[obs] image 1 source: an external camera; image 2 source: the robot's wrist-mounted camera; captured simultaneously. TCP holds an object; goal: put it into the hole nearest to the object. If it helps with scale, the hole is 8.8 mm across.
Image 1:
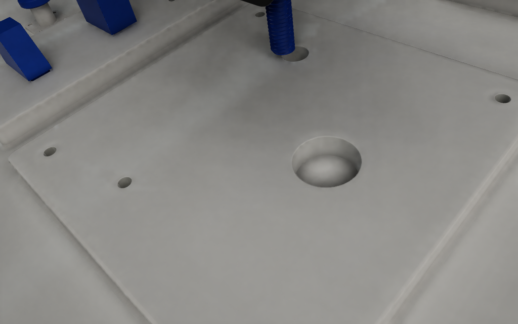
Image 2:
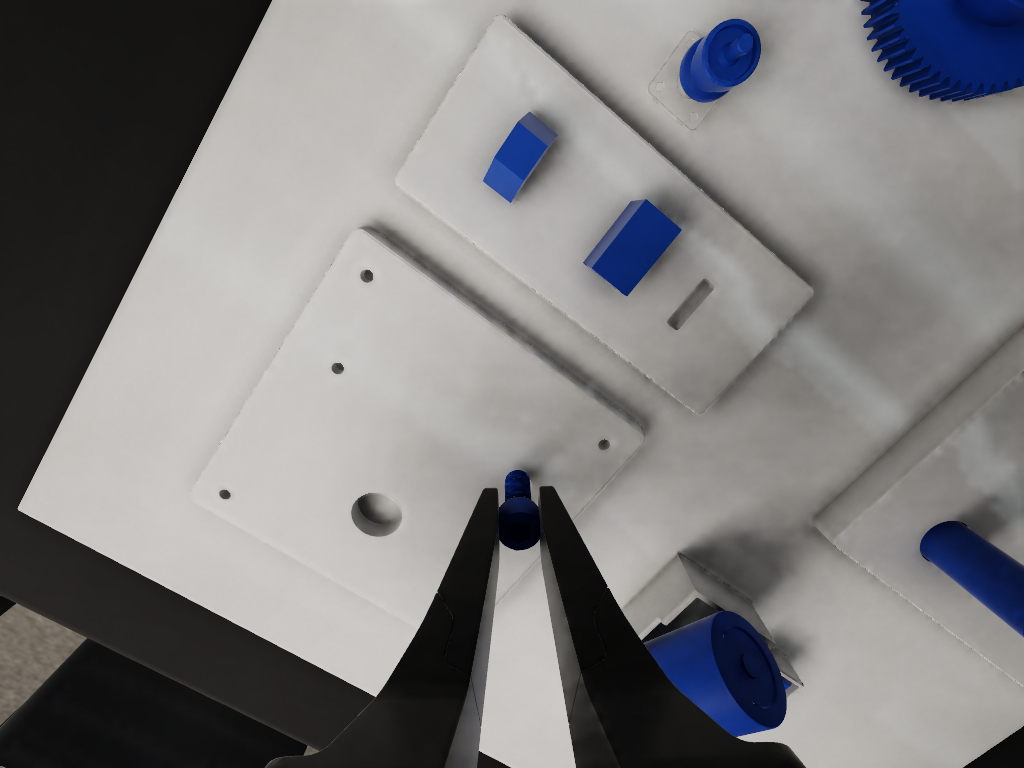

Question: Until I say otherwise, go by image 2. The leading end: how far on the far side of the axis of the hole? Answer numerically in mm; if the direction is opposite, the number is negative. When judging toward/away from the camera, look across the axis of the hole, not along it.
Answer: -4

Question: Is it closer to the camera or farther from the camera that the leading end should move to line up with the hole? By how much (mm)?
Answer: Farther, 4 mm
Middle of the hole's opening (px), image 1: [295, 53]
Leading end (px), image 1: [282, 48]
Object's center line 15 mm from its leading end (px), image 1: [278, 5]
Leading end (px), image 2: [517, 479]
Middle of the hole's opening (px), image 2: [518, 486]
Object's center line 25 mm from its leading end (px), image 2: [519, 524]
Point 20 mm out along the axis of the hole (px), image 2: [519, 521]
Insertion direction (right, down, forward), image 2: [0.00, -0.32, 0.95]
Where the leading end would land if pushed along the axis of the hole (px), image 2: [517, 476]
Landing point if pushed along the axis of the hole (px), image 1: [283, 54]

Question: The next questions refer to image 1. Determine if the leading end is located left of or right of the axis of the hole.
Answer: Left

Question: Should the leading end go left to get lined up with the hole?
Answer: No

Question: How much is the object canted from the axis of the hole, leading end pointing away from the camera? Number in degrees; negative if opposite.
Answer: 0
